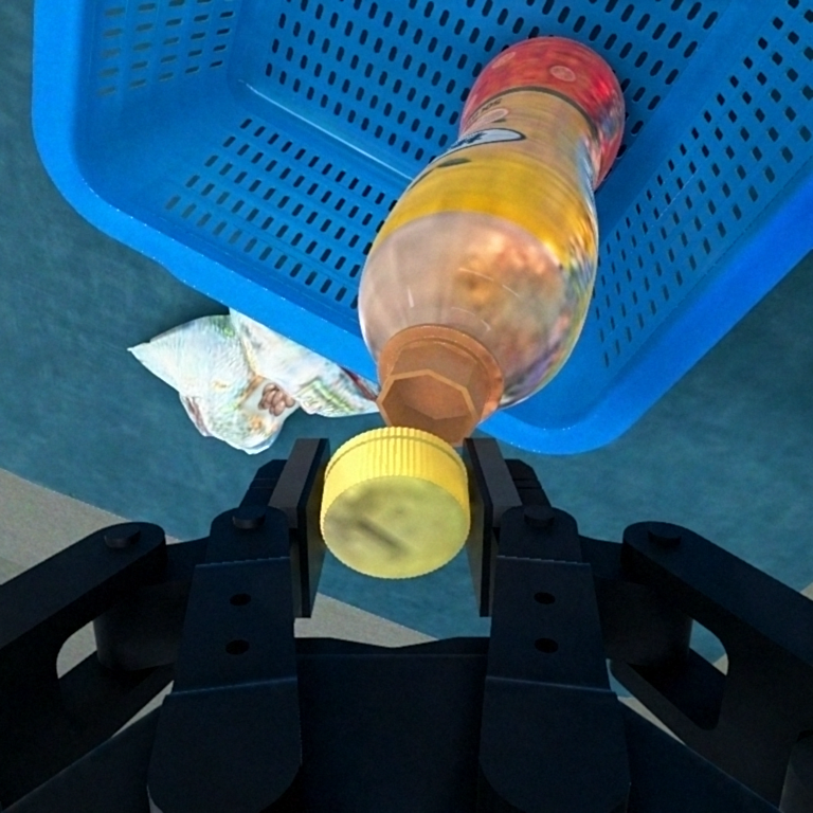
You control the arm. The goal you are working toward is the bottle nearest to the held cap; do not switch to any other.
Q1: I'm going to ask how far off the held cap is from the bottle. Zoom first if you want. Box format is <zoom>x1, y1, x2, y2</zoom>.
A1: <zoom>300, 310, 540, 550</zoom>
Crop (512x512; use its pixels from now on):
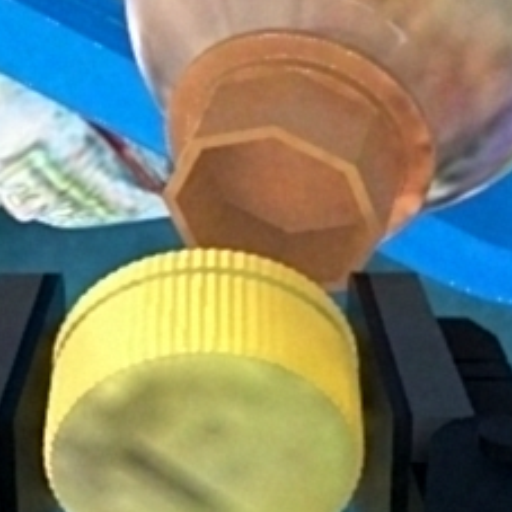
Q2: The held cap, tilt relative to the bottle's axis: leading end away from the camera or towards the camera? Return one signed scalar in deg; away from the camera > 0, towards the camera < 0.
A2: 9
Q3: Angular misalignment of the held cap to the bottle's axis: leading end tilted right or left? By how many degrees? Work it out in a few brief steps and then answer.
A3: Leading end at (205, 369)
10 mm back along its center line: (206, 440)
If it were straight, that would be at (177, 444)
The difference has a component of 25.3 px right
At about 10.57 px/mm, that's 25.3 / 10.57 = 2.4 mm
Its rear end leans asin(2.4 / 10) = 14° that way, so its leading end points left
=> 14° left
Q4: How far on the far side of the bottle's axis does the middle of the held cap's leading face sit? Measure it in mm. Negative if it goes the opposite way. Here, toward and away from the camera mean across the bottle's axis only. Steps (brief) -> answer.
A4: Leading end at (205, 369), bottle at (270, 216)
Gap along the axis ≈ 22.3 mm
Pushed straight on, it lands at (260, 226)
Its miss has a component of 12.7 px away from the camera
Scale that way ≈ 6.66 px/mm
Offset = 12.7 / 6.66 = 1.9 mm
=> 1.9
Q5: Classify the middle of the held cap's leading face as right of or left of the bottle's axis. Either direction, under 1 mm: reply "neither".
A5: neither
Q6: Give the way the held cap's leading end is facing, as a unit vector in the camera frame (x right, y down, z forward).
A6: [-0.01, -0.58, 0.82]
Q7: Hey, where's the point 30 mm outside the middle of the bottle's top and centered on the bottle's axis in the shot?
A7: (195, 416)
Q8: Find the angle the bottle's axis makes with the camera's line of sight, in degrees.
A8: 43
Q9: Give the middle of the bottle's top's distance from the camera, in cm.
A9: 16.6 cm
